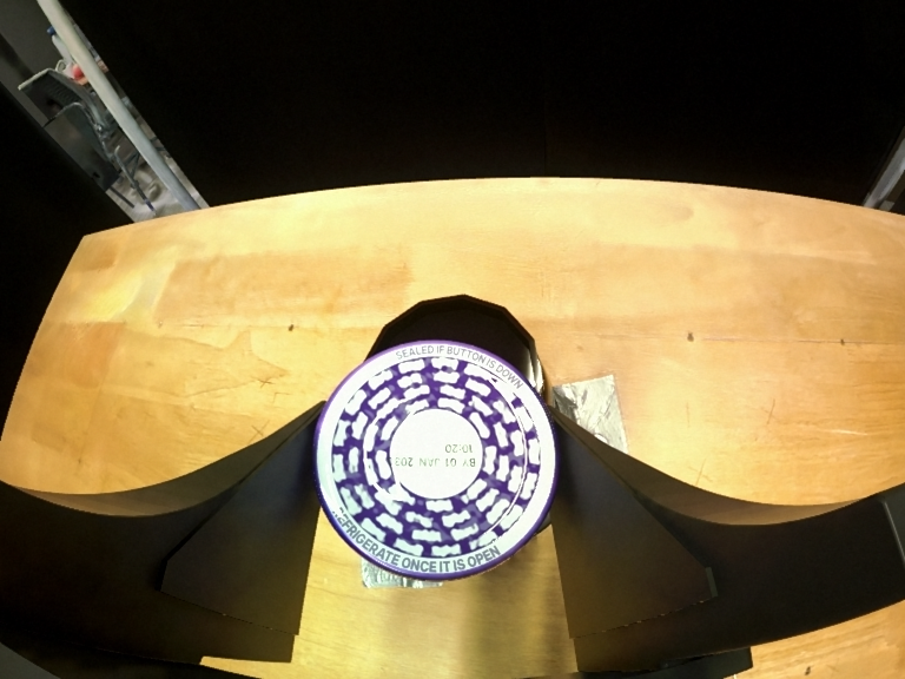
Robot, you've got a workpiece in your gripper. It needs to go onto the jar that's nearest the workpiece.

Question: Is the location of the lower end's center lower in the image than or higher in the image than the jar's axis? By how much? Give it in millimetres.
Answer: lower, 30.4 mm
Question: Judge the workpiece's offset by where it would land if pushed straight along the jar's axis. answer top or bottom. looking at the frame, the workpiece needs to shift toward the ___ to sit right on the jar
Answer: top
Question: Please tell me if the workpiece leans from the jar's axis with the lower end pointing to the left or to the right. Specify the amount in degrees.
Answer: left, 13 degrees
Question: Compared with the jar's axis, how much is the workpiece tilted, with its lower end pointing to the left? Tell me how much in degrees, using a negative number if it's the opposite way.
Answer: 13
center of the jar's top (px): (447, 373)
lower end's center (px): (435, 459)
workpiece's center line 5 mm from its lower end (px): (436, 455)
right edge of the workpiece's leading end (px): (555, 459)
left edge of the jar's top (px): (359, 379)
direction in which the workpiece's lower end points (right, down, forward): [-0.04, 0.47, 0.88]
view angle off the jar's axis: 25 degrees
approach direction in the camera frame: [0.17, 0.45, 0.88]
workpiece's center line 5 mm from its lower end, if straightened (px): (432, 456)
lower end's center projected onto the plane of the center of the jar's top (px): (444, 467)
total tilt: 13 degrees
